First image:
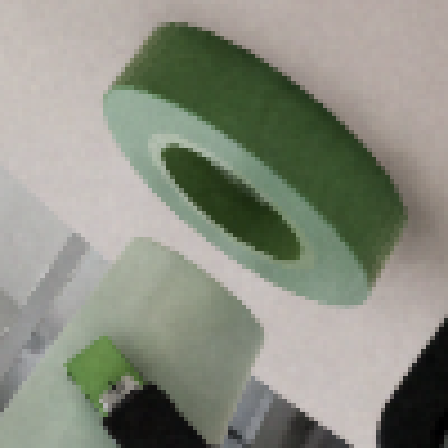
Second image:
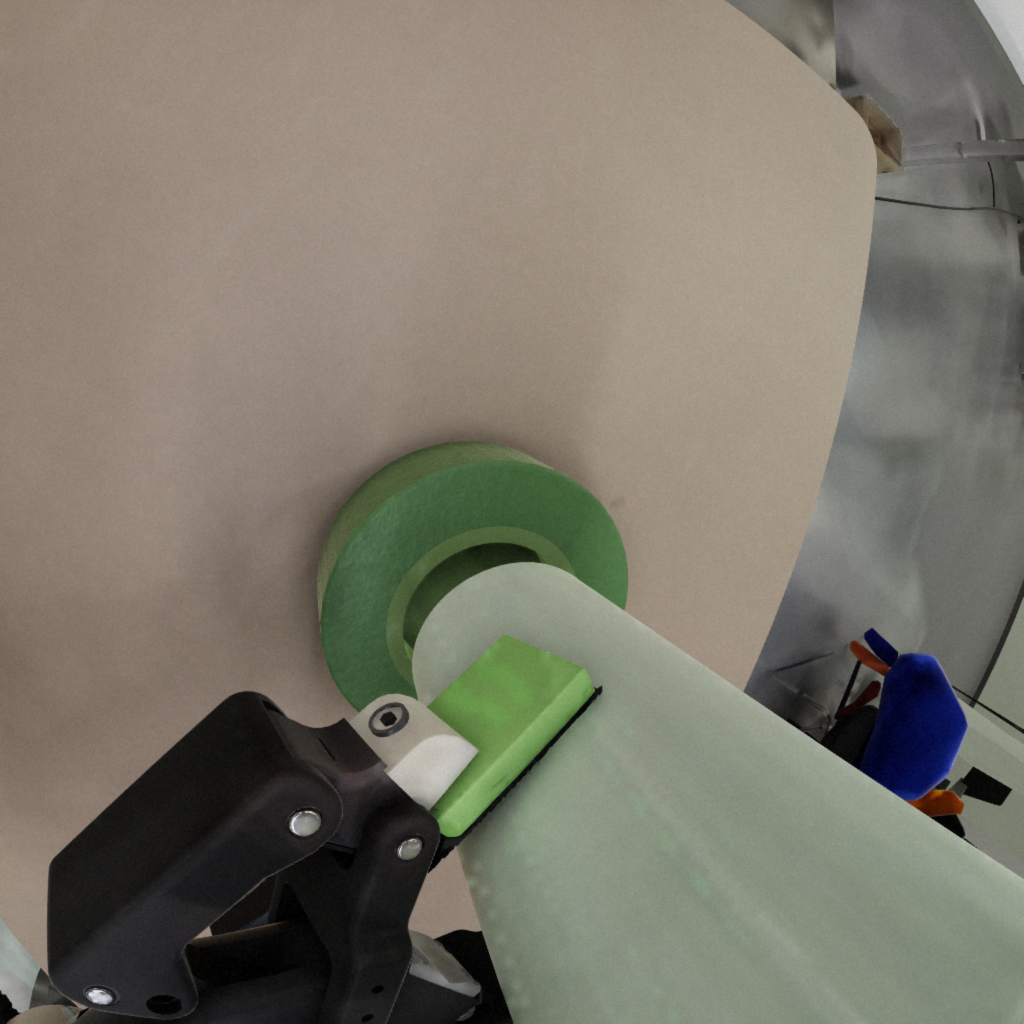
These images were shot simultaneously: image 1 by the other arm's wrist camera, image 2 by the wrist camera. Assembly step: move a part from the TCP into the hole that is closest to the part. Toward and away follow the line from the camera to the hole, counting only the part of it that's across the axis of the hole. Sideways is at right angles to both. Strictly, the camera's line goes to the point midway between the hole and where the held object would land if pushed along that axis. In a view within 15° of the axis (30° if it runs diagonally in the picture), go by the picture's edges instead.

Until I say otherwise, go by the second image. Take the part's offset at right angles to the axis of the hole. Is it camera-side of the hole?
Yes.
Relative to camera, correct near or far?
Far
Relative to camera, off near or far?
Near
